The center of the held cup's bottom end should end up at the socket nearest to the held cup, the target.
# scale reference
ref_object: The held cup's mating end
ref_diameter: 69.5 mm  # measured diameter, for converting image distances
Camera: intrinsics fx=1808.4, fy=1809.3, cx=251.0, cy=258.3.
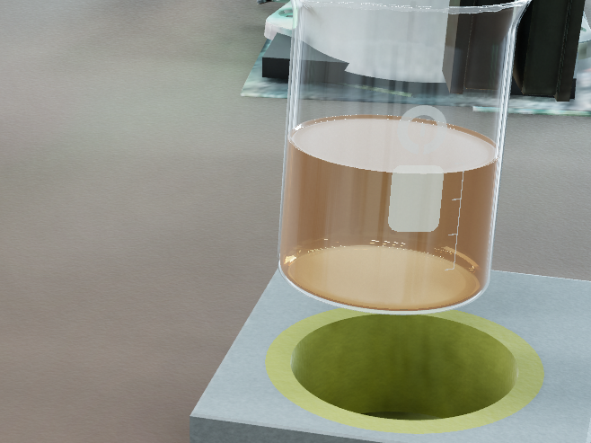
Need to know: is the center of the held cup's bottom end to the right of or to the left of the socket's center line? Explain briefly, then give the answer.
Leading end at (382, 280), socket at (404, 363)
Gap along the axis ≈ 28.9 mm
Pushed straight in, it lands at (379, 359)
Its miss has a component of 25.2 px to the left
Scale that way ≈ 3.02 px/mm
Offset = 25.2 / 3.02 = 8.3 mm
So: left
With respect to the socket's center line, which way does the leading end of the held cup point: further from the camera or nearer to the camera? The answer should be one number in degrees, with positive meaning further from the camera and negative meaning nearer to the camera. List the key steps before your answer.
If it were straight, the held cup would be seen about 65° from end-on
It's seen about 70° from end-on
Its back end leans 70 - 65 = 5° further from the camera, so its leading end points nearer to the camera
So: -5
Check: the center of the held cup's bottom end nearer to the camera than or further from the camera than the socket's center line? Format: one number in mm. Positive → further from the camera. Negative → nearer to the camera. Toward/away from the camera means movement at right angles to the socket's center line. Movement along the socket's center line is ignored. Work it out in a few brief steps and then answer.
Leading end at (382, 280), socket at (404, 363)
Gap along the axis ≈ 28.9 mm
Pushed straight in, it lands at (379, 359)
Its miss has a component of 3.2 px further from the camera
Scale that way ≈ 1.4 px/mm
Offset = 3.2 / 1.4 = 2.3 mm
So: +2.3
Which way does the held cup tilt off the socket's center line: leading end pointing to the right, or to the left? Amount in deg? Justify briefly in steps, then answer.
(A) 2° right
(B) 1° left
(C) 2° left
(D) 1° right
Leading end at (382, 280)
50 mm back along its center line: (395, 133)
If it were straight, that would be at (388, 137)
The difference has a component of 6.3 px to the right
At about 3.17 px/mm, that's 6.3 / 3.17 = 2.0 mm
Its back end leans asin(2.0 / 50) = 2° that way, so its leading end points to the left
So: C
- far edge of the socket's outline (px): (405, 313)
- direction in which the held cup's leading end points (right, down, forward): [-0.06, 0.94, 0.33]
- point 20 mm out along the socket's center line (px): (406, 309)
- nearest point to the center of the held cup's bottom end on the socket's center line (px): (408, 284)
